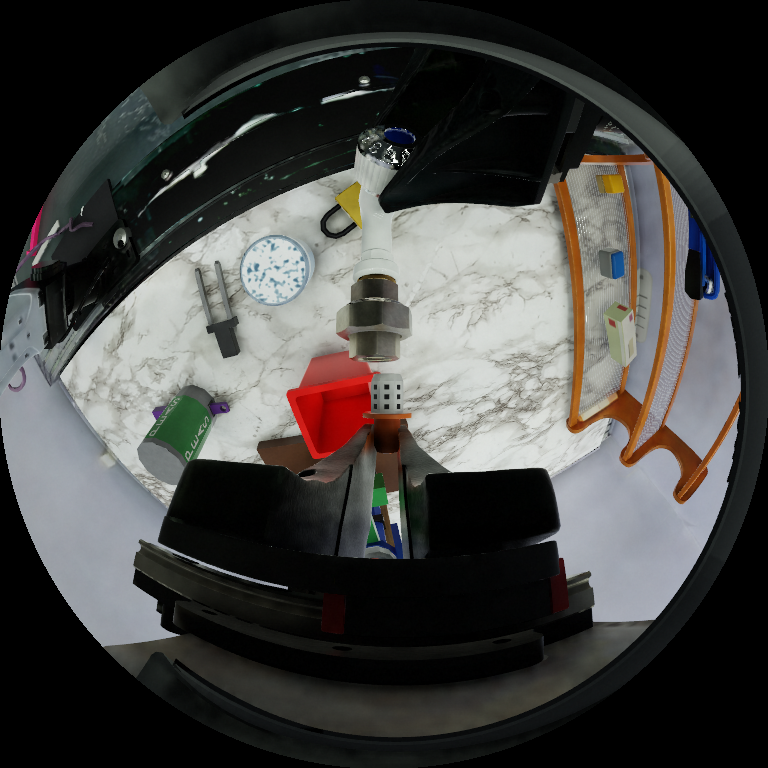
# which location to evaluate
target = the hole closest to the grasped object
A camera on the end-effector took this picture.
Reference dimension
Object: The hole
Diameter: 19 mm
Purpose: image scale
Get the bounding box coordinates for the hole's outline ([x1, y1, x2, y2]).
[357, 357, 392, 361]
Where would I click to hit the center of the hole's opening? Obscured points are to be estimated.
(374, 359)
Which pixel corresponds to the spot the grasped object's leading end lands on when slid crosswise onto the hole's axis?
(374, 374)
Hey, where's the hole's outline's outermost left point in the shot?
(357, 359)
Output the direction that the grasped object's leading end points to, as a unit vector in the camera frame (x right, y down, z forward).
[0.00, -1.00, 0.03]
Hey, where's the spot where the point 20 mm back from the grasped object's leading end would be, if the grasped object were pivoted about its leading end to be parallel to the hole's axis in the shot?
(387, 411)
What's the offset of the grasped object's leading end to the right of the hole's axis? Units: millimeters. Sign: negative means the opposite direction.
7
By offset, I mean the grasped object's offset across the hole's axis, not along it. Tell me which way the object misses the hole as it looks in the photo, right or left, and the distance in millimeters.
Right, 7 millimeters
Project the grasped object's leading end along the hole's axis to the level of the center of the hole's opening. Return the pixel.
(387, 359)
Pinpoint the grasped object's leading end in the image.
(387, 374)
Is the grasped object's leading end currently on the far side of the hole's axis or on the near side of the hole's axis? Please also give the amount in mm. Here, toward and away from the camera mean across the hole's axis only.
Unclear from this view: probably between 11 mm to the near side and 7 mm to the far side. I'd look again from closer, or from another side.
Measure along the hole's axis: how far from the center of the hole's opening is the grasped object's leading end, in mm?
8 mm
